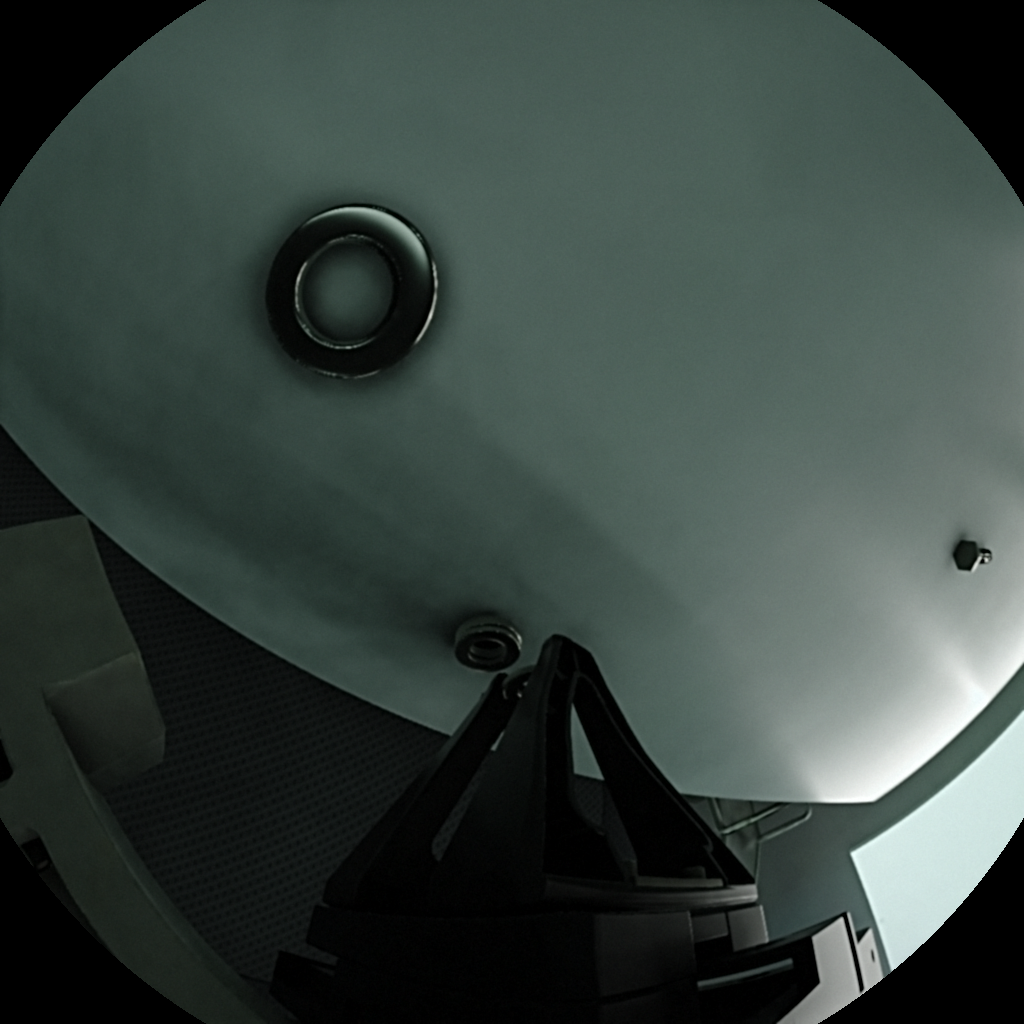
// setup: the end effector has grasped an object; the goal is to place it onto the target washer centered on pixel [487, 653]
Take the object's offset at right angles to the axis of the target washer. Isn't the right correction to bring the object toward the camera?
No

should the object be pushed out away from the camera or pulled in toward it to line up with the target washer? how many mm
pushed out away from the camera, 1.1 mm

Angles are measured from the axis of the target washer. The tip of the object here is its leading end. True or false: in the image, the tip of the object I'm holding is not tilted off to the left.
False

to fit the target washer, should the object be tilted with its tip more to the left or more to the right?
right

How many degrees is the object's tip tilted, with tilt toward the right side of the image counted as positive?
-2°

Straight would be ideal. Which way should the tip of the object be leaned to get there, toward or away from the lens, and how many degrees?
Away from the lens, 4°

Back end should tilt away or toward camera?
toward

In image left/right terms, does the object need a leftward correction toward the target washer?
Yes

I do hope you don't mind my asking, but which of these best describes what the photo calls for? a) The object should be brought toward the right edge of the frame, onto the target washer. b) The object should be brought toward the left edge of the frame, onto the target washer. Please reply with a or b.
b
